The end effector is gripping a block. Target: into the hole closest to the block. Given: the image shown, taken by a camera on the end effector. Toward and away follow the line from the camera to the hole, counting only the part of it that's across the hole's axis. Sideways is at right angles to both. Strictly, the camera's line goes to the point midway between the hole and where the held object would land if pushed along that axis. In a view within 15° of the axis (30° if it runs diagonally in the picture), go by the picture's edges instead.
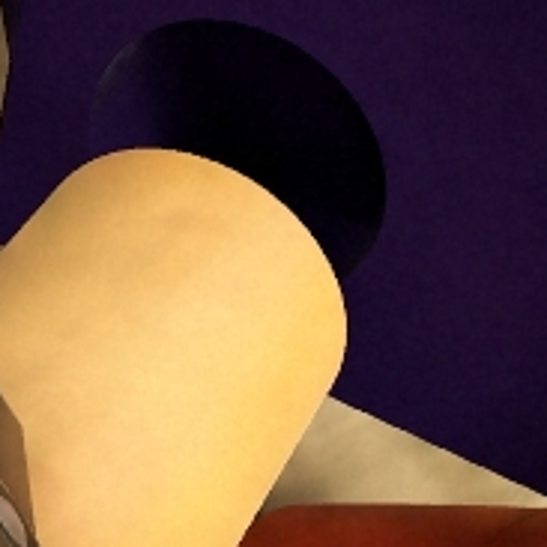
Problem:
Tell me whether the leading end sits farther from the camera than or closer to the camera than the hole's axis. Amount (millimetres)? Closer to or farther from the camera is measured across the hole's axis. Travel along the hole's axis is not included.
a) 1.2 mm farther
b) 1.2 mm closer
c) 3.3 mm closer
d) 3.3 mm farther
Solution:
c
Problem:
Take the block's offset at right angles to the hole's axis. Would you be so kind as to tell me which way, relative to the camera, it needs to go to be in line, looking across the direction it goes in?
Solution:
Away from the camera
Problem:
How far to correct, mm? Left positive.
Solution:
4.4 mm
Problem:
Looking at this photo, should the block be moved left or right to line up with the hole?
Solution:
It should be moved left.
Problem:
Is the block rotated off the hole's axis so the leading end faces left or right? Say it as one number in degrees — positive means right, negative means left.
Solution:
+1
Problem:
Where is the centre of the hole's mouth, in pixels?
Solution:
(232, 168)
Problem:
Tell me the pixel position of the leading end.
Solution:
(188, 293)
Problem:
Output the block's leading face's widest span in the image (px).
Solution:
336
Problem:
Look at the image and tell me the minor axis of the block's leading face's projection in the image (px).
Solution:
247
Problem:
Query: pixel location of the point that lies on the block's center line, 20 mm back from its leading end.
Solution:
(113, 398)
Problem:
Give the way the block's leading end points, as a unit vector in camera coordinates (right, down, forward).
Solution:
[0.46, -0.61, 0.65]
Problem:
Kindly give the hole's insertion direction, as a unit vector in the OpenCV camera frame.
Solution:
[0.44, -0.62, 0.65]
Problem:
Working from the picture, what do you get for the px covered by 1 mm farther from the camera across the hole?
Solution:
6.3
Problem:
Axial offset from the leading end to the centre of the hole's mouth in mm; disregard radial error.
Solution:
27.0 mm
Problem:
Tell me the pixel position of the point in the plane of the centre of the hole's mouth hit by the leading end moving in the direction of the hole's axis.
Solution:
(273, 171)
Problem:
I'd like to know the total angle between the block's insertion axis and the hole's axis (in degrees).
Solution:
1
